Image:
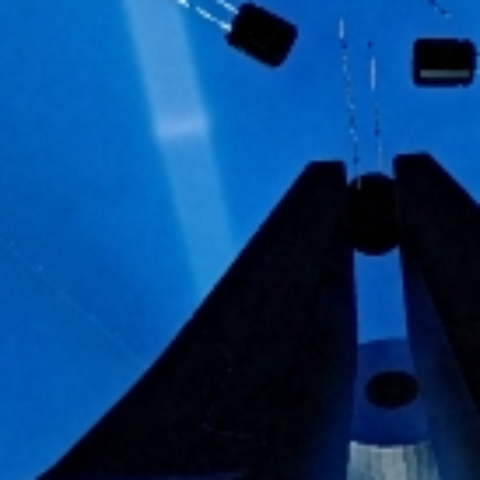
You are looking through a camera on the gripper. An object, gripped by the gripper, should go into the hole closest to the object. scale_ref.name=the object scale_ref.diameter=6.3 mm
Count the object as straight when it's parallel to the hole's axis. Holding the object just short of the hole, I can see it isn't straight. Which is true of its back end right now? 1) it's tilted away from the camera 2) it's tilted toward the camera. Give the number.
2

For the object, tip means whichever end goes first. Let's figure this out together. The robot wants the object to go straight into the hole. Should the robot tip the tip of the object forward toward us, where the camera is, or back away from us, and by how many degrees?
Forward toward us, 4 degrees.

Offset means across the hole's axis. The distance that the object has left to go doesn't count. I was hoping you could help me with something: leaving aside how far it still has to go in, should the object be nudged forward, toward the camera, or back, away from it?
back
